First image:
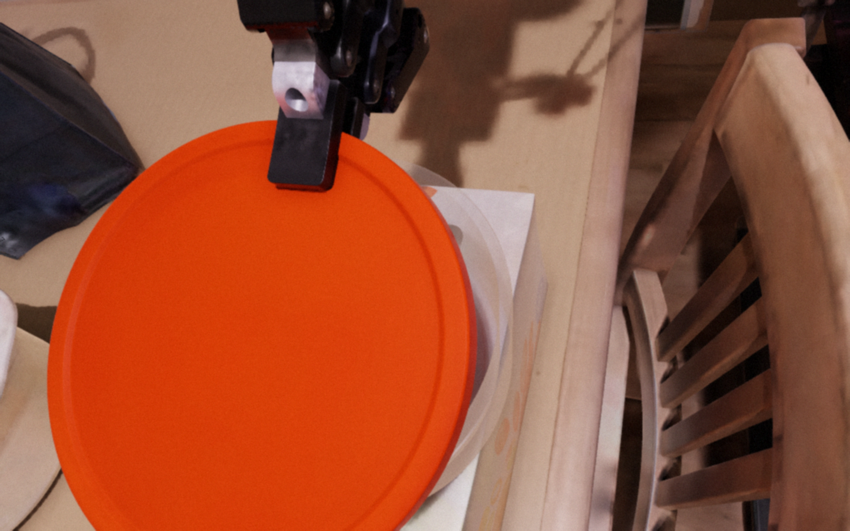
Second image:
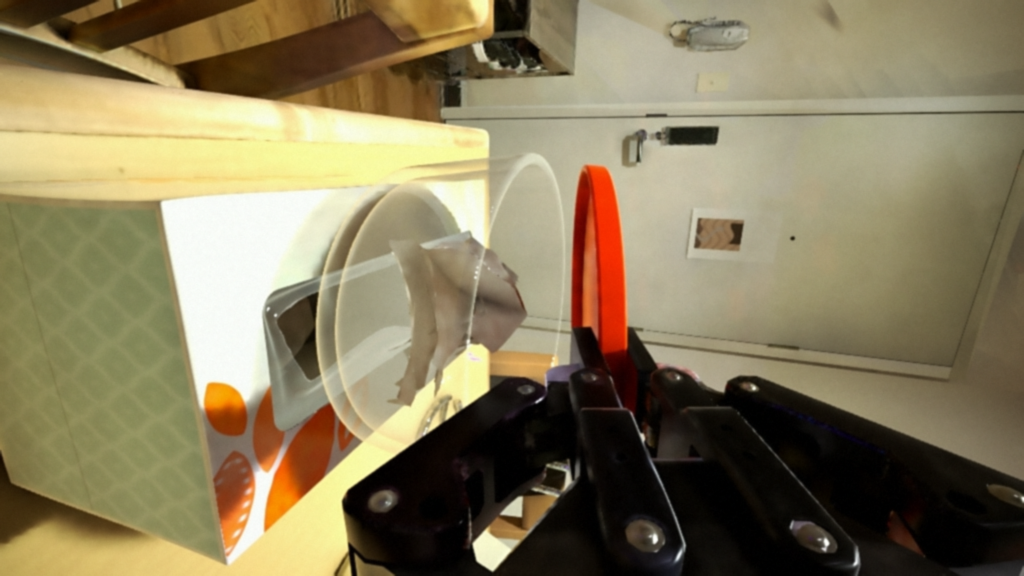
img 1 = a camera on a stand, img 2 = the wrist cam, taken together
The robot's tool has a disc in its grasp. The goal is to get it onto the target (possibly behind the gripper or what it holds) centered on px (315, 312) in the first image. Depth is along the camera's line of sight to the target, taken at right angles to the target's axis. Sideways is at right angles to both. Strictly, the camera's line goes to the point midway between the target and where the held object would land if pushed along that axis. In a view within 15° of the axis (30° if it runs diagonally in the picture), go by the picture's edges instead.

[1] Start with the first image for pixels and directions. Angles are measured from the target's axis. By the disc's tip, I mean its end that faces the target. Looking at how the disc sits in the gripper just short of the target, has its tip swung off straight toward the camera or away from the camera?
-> Its tip has swung 7.8° away from the camera.
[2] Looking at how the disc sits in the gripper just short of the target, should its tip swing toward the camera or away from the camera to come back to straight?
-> Its tip should swing 7.8° toward the camera.
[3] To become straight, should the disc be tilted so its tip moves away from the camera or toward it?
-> It should be tilted so its tip moves toward the camera.
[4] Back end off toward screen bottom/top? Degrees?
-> Toward screen bottom, 12.3°
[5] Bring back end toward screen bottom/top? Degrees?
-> Toward screen top, 12.3°
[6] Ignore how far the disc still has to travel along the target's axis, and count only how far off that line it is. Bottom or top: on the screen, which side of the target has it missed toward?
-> bottom
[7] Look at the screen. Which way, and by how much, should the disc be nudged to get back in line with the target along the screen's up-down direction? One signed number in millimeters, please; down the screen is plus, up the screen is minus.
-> -22.2 mm
